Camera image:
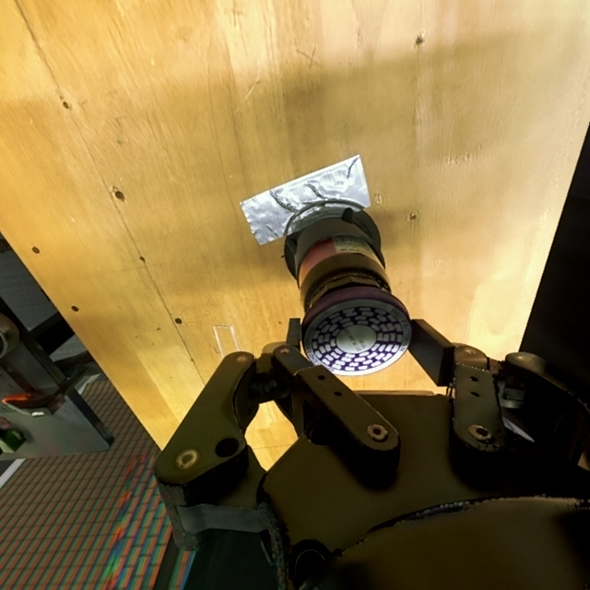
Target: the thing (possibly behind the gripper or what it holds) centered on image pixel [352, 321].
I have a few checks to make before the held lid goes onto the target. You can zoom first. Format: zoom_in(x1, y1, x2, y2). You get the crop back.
zoom_in(290, 240, 450, 400)
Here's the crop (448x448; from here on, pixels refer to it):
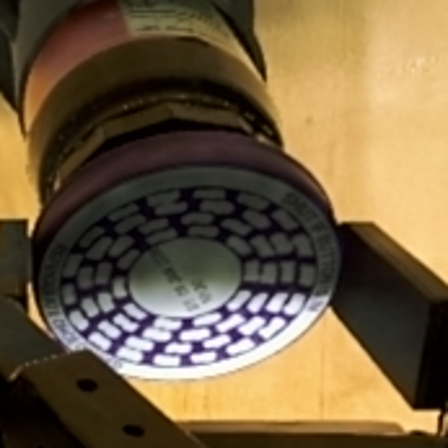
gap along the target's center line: 15 mm
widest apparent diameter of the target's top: 255 px
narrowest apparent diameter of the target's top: 200 px
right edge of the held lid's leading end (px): (334, 219)
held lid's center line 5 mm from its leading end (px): (182, 271)
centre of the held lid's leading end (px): (178, 255)

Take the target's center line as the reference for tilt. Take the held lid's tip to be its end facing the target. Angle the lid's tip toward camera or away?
away

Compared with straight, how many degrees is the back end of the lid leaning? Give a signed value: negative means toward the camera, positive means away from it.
+5°
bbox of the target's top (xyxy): [49, 117, 302, 321]
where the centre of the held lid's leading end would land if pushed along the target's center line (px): (168, 218)
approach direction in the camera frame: [0.02, -0.50, 0.87]

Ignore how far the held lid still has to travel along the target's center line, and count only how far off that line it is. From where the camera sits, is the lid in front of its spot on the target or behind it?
in front

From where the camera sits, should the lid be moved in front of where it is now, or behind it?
behind
